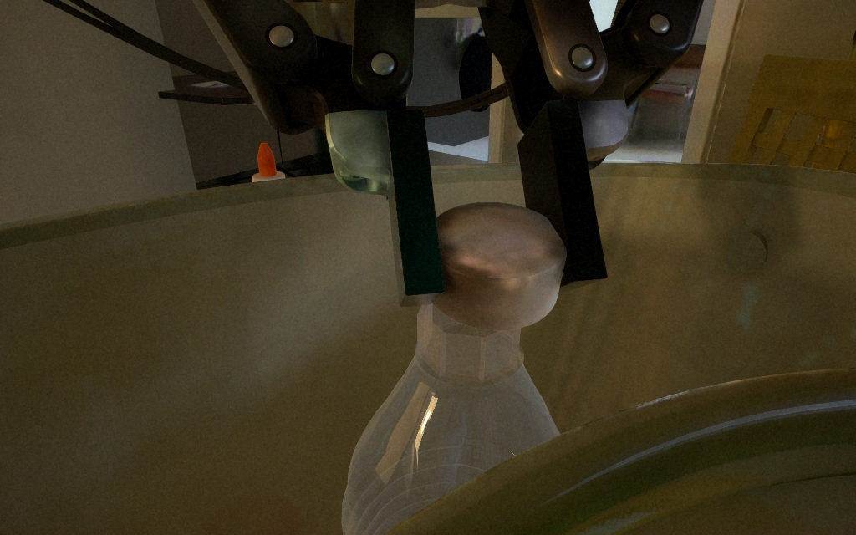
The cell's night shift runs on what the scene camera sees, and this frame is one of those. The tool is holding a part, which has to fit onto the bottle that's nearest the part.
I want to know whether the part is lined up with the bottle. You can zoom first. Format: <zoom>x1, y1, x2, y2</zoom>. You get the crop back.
<zoom>360, 160, 610, 410</zoom>
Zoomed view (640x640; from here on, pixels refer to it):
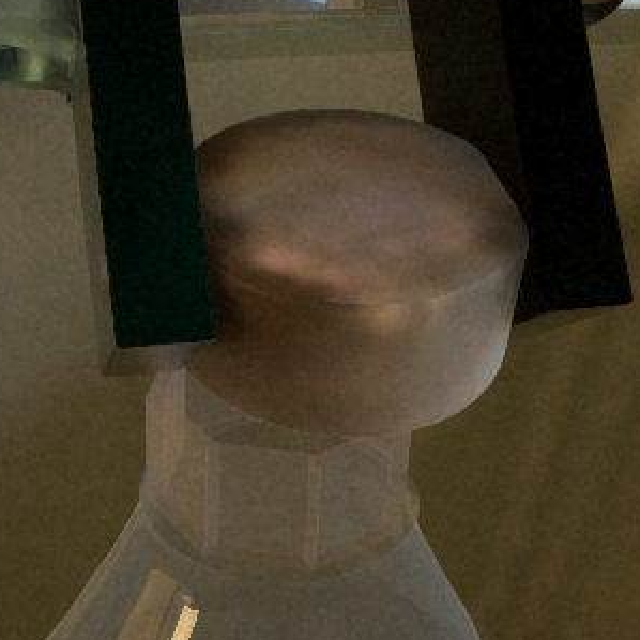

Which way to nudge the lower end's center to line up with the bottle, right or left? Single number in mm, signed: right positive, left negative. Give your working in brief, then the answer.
Lower end at (332, 329), bottle at (282, 386)
Gap along the axis ≈ 3.6 mm
Pushed straight on, it lands at (330, 366)
Its miss has a component of 46.5 px right
Scale that way ≈ 11.89 px/mm
Offset = 46.5 / 11.89 = 3.9 mm
Answer: -3.9

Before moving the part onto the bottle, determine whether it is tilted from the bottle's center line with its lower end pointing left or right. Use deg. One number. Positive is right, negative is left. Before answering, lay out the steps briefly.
Lower end at (332, 329)
10 mm back along its center line: (342, 232)
If it were straight, that would be at (338, 221)
The difference has a component of 3.5 px right
At about 12.54 px/mm, that's 3.5 / 12.54 = 0.3 mm
Its tail end leans asin(0.3 / 10) = 2° that way, so its lower end points left
Answer: -2

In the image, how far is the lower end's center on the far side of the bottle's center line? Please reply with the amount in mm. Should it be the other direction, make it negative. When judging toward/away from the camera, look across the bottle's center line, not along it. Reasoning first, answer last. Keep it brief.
Lower end at (332, 329), bottle at (282, 386)
Gap along the axis ≈ 3.6 mm
Pushed straight on, it lands at (330, 366)
Its miss has a component of 22.7 px to the far side
Scale that way ≈ 6.12 px/mm
Offset = 22.7 / 6.12 = 3.7 mm
Answer: 3.7

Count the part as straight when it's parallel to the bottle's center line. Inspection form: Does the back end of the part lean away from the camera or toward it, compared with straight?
The back end leans 10° toward the camera.

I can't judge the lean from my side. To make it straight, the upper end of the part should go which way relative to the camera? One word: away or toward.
away

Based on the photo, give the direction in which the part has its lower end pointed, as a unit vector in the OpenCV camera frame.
[0.00, 0.80, 0.60]

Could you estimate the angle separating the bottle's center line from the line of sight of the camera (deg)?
58
